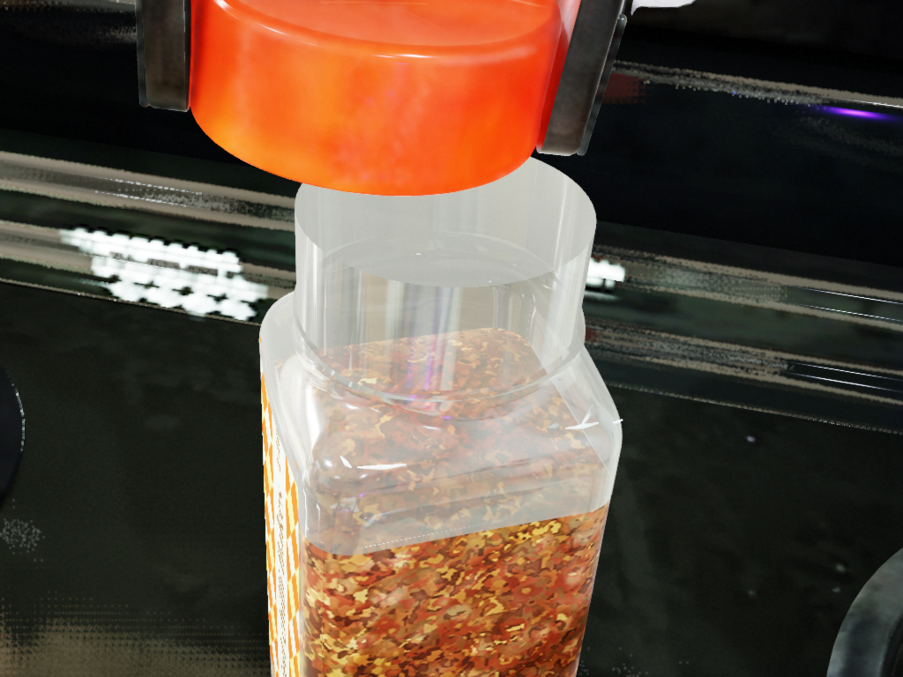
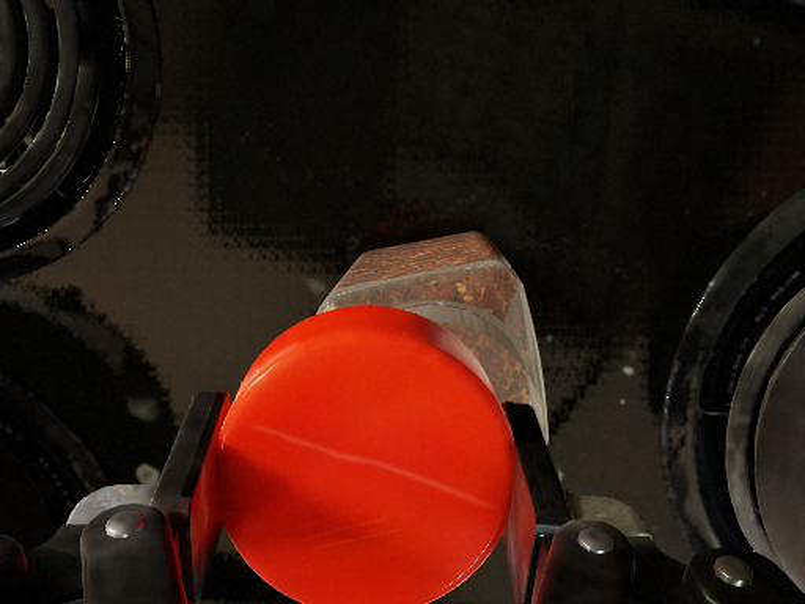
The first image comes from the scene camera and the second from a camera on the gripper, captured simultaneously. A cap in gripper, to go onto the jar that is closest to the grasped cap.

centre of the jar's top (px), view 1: (446, 204)
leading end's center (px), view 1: (367, 112)
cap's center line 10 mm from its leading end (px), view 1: (373, 53)
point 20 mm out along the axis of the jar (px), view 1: (455, 91)
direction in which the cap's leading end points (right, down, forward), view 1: [-0.15, 0.80, 0.58]
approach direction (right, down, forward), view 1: [-0.07, 0.81, 0.58]
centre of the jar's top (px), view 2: (431, 430)
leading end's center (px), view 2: (366, 434)
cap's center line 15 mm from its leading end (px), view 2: (365, 464)
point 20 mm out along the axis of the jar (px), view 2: (430, 464)
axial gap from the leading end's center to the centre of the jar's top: 14.5 mm
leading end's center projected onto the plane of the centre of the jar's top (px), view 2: (372, 412)
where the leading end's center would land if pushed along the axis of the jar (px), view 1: (364, 192)

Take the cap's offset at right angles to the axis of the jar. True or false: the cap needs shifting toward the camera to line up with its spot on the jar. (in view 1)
True

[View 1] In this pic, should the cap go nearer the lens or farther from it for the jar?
Nearer

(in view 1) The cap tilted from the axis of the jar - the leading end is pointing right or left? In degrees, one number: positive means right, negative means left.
-5

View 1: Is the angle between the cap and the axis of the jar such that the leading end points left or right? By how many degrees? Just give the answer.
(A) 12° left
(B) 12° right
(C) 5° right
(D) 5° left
D

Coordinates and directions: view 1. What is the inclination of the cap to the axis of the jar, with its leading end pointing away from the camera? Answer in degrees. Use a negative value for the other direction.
+1

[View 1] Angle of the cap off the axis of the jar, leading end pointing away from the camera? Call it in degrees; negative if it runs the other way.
+1
